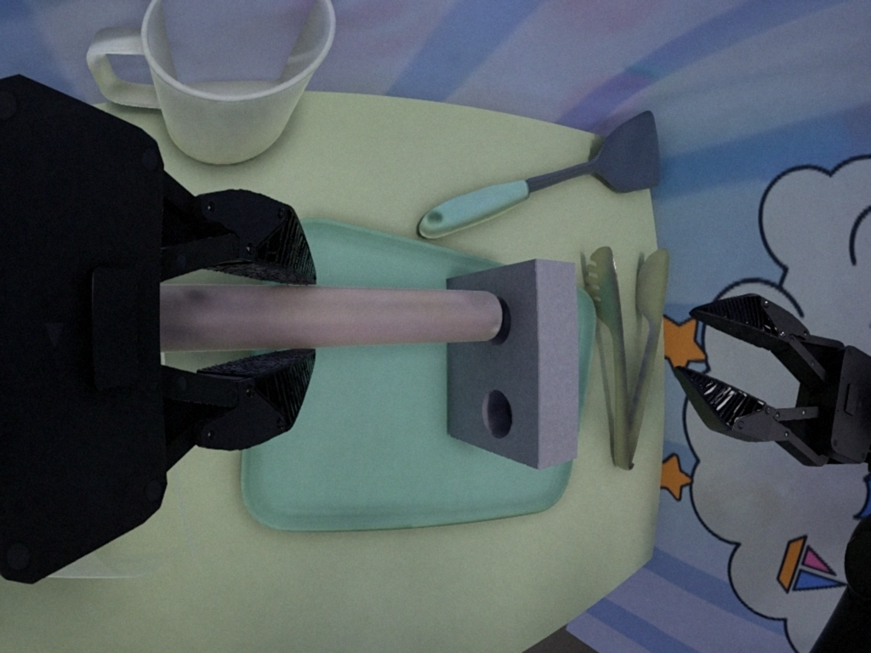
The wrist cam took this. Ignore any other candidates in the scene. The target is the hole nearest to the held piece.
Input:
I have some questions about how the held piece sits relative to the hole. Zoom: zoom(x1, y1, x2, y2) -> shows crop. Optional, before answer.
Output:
zoom(300, 150, 590, 440)
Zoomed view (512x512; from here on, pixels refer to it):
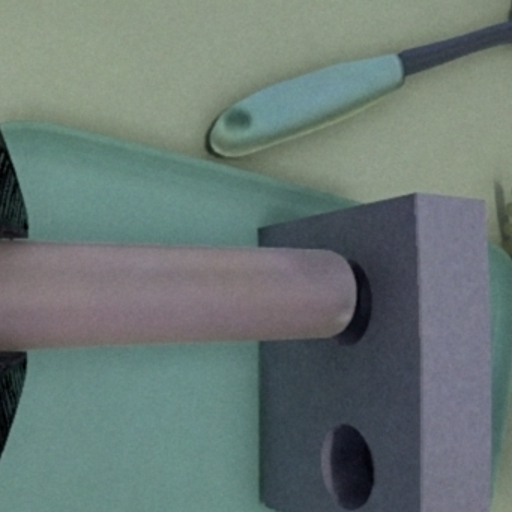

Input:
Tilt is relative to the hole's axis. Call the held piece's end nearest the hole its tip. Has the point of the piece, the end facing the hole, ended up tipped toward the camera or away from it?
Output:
Away from it

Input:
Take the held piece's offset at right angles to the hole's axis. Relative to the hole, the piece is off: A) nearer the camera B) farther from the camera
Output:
A

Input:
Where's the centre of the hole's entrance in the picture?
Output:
(343, 302)

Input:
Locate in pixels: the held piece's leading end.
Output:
(330, 293)

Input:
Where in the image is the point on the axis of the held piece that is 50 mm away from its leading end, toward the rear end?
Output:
(205, 294)

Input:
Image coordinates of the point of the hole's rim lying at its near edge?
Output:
(372, 302)

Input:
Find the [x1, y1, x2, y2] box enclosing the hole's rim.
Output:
[316, 257, 371, 347]

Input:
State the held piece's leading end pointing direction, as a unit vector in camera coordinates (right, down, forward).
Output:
[0.84, -0.02, 0.54]

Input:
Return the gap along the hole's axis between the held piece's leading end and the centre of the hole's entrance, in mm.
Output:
13.7 mm

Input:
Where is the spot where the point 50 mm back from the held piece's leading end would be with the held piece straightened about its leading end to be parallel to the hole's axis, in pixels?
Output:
(199, 295)

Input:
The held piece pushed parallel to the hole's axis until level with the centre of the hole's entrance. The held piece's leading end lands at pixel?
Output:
(361, 293)

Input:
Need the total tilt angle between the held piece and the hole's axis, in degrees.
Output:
4°
